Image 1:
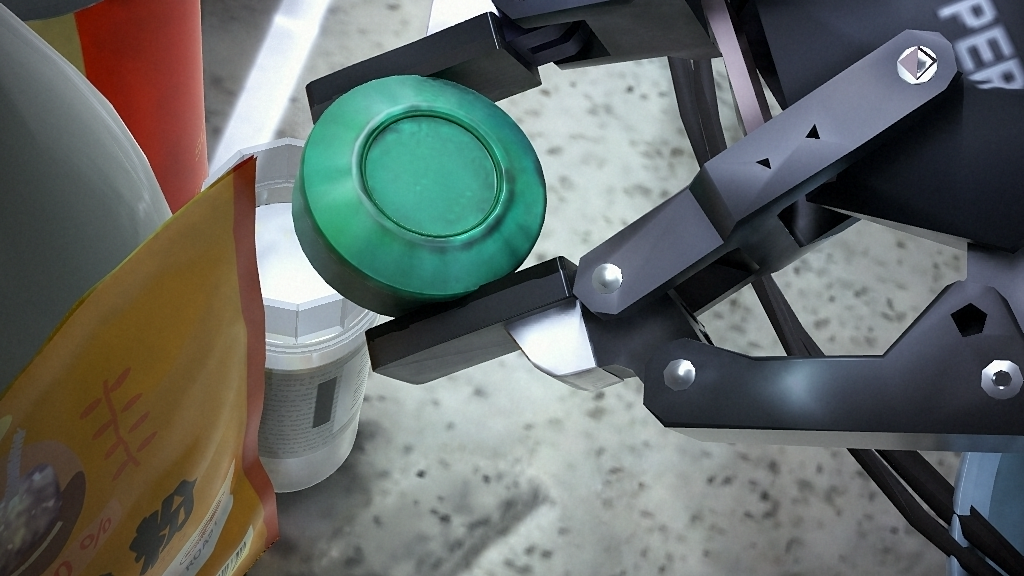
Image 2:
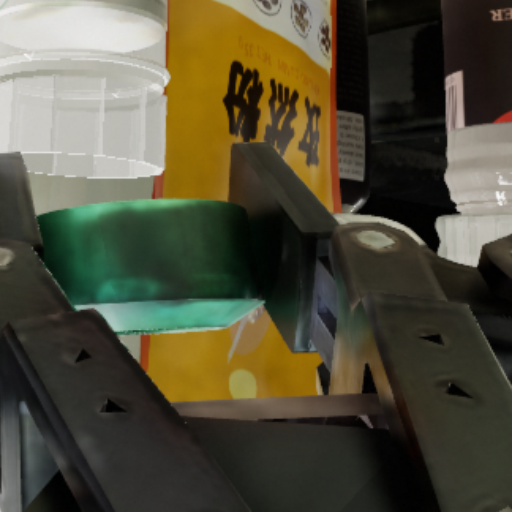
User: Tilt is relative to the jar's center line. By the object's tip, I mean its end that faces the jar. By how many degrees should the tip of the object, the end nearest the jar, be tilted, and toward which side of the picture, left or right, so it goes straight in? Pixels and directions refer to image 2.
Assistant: 7° to the right
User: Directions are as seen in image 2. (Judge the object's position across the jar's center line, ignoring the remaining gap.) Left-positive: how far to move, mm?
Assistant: 11.2 mm
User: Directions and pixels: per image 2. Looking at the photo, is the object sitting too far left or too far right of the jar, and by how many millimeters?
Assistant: Too far right, 11.2 mm
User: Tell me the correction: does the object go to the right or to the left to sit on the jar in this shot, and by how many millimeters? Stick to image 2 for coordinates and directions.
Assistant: To the left, 11.2 millimeters
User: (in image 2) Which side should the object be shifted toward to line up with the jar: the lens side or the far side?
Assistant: the far side
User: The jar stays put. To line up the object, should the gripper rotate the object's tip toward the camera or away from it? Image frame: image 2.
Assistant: Rotate the tip 4° toward the camera.
